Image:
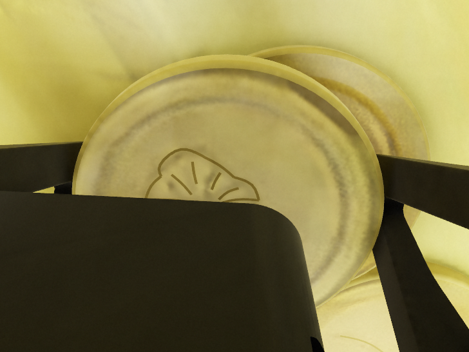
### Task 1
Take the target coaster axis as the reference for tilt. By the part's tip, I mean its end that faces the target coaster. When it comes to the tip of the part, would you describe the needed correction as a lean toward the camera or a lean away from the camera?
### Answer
Away

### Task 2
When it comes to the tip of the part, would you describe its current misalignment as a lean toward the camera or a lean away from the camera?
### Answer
Toward

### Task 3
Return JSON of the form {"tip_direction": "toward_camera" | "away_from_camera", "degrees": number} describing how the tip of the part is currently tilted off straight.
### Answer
{"tip_direction": "toward_camera", "degrees": 5}

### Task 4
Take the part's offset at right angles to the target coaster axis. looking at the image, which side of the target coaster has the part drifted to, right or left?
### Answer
left

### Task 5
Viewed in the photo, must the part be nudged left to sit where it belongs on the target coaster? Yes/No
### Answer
No

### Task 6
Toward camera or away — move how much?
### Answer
3 mm away from the camera.

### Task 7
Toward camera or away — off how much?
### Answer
3 mm toward the camera.

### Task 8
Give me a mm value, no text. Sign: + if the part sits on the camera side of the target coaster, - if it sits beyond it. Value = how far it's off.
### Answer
3
